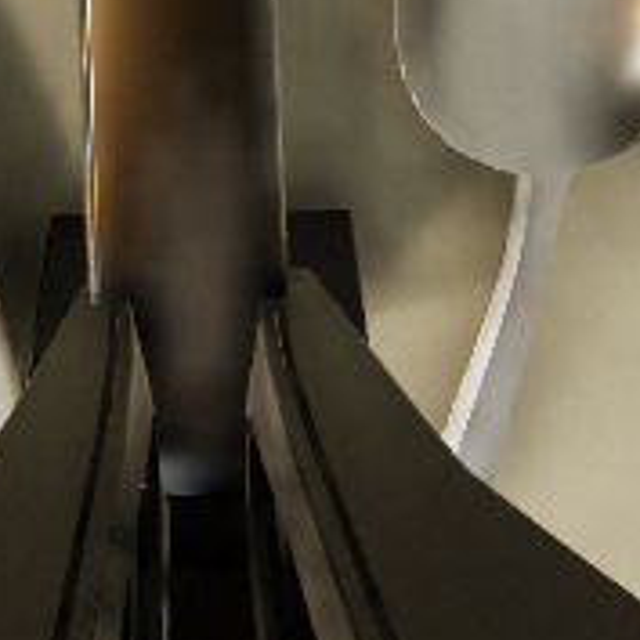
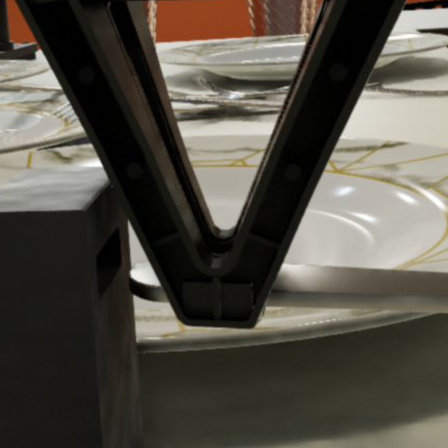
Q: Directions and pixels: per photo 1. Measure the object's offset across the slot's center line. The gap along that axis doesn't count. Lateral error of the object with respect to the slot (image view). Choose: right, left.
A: Left
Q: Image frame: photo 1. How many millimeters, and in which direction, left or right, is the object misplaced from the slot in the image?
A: 2 mm, left
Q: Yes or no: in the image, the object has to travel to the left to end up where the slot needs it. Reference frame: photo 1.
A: No
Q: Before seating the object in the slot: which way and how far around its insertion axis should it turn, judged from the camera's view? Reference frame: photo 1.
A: clockwise 3°
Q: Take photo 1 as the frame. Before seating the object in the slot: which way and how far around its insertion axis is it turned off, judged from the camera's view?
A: counterclockwise 3°
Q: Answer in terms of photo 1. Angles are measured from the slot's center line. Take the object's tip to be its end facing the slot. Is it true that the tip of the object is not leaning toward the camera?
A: No
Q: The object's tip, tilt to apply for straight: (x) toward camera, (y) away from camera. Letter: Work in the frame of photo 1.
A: y
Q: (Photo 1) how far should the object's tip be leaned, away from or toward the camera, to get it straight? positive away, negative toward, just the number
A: +3°
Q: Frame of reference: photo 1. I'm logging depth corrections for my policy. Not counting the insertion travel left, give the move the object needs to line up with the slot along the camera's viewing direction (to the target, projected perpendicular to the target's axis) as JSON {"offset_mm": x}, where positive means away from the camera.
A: {"offset_mm": -4}
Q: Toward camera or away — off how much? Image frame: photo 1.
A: 4 mm away from the camera.
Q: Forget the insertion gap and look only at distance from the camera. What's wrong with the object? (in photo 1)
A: Too far from the camera.
